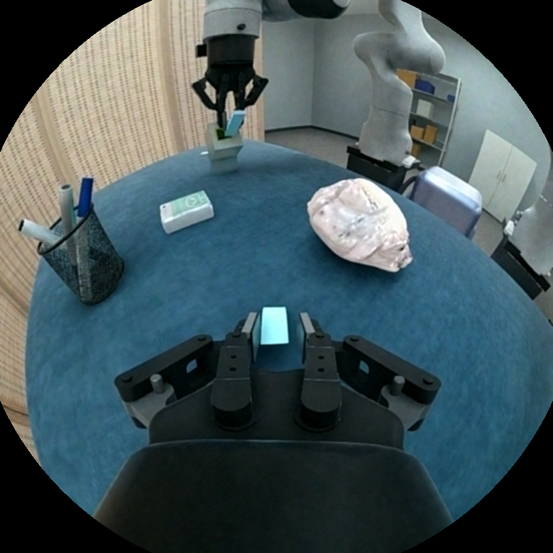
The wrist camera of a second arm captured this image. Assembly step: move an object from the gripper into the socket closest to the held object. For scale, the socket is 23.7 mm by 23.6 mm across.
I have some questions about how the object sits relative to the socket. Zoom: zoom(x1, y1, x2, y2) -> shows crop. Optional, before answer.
zoom(180, 60, 280, 160)
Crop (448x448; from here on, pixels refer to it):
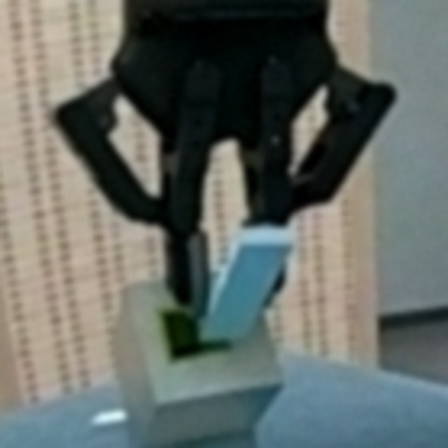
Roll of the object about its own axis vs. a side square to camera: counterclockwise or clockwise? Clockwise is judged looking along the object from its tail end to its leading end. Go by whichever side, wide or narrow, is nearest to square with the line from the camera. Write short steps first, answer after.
Across its leading end, its midline runs from (198, 322) to (244, 321)
Square to the camera, that would run from (199, 313) to (242, 330)
So it's rolled about 26° counterclockwise
=> counterclockwise
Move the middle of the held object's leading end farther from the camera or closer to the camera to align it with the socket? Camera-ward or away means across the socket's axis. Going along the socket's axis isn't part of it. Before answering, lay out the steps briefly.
Leading end at (221, 321), socket at (194, 331)
Gap along the axis ≈ 2.2 mm
Pushed straight in, it lands at (220, 324)
Its miss has a component of 16.1 px farther from the camera
Scale that way ≈ 2.01 px/mm
Offset = 16.1 / 2.01 = 8.0 mm
=> closer
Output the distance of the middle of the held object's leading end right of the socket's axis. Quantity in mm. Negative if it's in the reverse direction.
8.7
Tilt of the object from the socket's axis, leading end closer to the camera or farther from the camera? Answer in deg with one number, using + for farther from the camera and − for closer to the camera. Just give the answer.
-1
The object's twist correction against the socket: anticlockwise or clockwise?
The twist correction is anticlockwise.
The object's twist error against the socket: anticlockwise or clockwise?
The twist error is clockwise.
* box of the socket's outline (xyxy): [160, 304, 227, 359]
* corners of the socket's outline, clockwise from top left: (160, 312), (215, 304), (227, 350), (172, 359)
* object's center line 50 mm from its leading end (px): (251, 262)
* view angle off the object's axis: 31°
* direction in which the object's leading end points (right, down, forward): [-0.41, -0.17, 0.90]
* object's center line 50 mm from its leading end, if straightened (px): (251, 264)
